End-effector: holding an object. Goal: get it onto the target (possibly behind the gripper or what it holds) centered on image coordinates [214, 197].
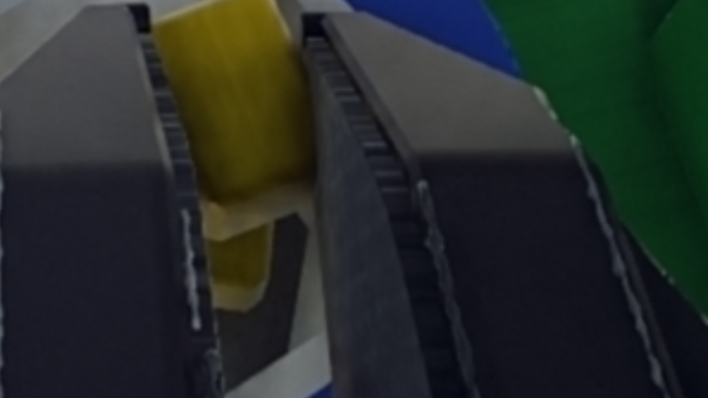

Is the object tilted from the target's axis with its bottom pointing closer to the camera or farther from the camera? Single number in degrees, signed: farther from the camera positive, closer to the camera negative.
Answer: -0.3
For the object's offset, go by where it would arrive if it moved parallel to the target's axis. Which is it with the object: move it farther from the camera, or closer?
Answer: Move it farther from the camera, 2.2 mm.
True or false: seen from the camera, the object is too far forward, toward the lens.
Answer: True
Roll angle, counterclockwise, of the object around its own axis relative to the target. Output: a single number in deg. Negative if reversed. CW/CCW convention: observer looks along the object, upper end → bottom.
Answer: 29.1
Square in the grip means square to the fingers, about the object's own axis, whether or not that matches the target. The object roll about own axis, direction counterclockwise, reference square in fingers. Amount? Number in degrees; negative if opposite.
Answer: 20.1
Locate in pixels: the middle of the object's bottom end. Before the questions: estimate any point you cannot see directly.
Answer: (228, 135)
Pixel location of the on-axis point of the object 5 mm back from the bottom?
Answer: (234, 107)
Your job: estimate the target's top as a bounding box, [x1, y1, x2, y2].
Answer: [143, 109, 283, 290]
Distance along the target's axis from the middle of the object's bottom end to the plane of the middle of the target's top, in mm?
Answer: 20.4 mm
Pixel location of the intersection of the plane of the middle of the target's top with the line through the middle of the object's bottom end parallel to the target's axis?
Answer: (208, 229)
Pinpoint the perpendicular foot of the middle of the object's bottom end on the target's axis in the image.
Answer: (235, 99)
